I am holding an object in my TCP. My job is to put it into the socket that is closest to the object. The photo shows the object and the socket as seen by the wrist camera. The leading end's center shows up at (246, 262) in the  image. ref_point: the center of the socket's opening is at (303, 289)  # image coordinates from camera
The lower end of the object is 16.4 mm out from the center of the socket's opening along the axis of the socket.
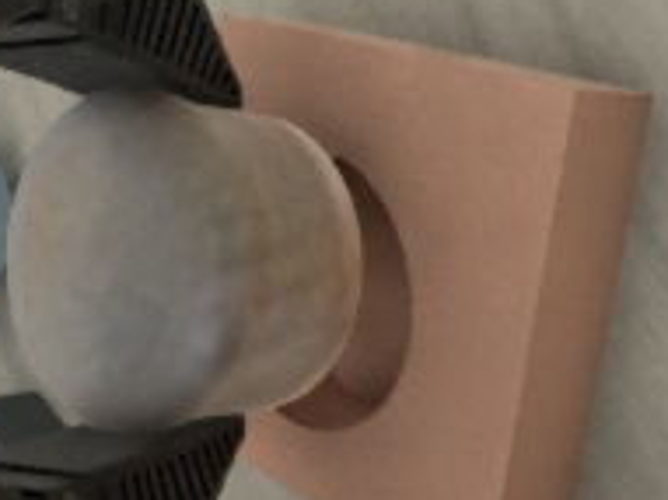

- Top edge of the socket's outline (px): (282, 146)
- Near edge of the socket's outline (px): (409, 276)
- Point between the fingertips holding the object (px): (194, 262)
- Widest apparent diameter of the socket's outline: 288 px
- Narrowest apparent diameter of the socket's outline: 192 px
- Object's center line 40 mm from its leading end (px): (107, 259)
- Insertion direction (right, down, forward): [0.53, -0.01, 0.85]
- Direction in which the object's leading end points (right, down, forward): [0.40, 0.10, 0.91]
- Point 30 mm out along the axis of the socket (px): (200, 306)
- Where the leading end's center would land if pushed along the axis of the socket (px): (300, 255)
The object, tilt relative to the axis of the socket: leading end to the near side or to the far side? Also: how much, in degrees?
Far side, 9 degrees
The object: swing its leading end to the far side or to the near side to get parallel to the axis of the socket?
Near side
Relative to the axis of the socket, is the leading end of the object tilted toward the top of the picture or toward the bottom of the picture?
Down
